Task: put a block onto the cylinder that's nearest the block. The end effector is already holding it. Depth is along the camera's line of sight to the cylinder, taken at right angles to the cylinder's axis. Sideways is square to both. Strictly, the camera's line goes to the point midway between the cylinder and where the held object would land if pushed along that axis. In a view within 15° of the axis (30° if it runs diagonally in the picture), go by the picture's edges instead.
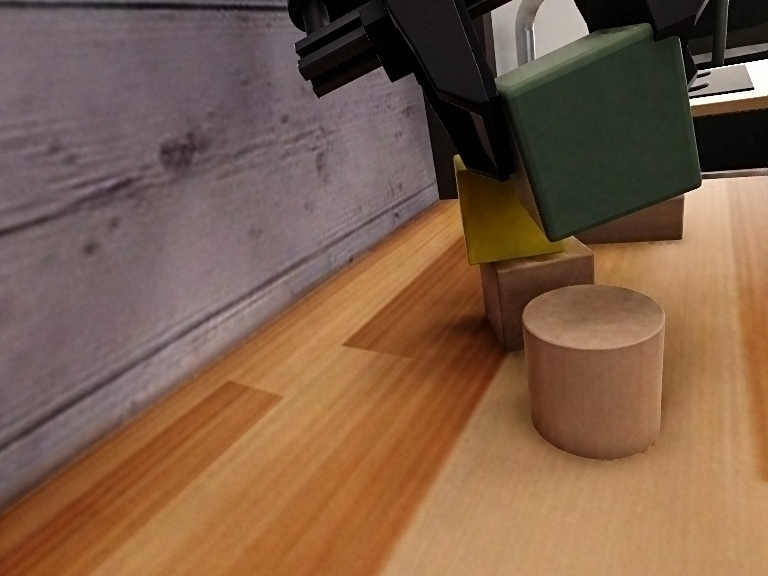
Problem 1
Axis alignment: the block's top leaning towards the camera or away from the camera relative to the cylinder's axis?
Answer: towards
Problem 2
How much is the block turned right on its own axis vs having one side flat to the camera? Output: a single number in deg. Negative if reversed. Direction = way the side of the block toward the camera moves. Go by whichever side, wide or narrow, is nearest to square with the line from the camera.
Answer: 15
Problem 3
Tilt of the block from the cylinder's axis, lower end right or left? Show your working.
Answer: Lower end at [596, 196]
20 mm back along its center line: [571, 98]
If it were straight, that would be at [595, 90]
The difference has a component of 24.2 px left
At about 5.97 px/mm, that's 24.2 / 5.97 = 4.1 mm
Its top leans asin(4.1 / 20) = 12° that way, so its lower end points right
Answer: right
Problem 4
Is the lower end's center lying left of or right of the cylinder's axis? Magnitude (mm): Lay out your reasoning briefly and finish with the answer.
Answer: Lower end at [596, 196], cylinder at [589, 312]
Gap along the axis ≈ 24.7 mm
Pushed straight on, it lands at [598, 303]
Its miss has a component of 9.4 px right
Scale that way ≈ 4.98 px/mm
Offset = 9.4 / 4.98 = 1.9 mm
Answer: 1.9 mm right
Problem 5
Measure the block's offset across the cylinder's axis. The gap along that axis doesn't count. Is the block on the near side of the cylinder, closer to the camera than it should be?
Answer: No
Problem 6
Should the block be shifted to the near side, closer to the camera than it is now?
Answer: Yes
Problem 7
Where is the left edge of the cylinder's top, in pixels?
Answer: [521, 312]
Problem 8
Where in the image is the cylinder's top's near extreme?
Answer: [589, 348]
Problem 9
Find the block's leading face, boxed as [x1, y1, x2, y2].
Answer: [518, 156, 707, 245]
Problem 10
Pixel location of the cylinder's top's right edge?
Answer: [665, 312]
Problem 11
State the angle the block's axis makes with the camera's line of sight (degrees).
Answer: 69
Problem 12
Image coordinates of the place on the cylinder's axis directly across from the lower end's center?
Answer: [586, 202]
